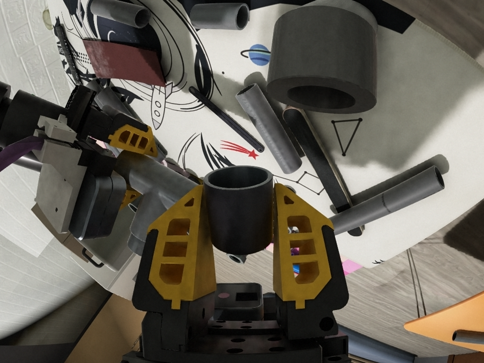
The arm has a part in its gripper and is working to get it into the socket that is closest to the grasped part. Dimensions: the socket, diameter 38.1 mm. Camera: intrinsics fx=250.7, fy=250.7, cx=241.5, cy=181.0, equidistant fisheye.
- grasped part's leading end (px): [237, 176]
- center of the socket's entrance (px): [320, 98]
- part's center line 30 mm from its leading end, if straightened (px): [229, 235]
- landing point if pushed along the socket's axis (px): [251, 82]
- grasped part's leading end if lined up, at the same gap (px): [309, 186]
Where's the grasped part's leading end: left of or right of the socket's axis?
left
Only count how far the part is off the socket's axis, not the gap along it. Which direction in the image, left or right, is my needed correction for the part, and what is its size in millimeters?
Right, 36.9 mm
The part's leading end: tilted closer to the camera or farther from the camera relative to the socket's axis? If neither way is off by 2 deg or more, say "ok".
closer
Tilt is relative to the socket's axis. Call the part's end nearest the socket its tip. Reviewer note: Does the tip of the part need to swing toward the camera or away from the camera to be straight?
The tip needs to swing 20° away from the camera.
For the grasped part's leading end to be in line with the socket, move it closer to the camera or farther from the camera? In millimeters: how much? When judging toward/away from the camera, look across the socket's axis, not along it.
farther, 11.2 mm
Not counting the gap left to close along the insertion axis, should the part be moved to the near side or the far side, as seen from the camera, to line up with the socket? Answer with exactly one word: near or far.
far
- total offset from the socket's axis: 38.6 mm
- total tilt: 22 deg
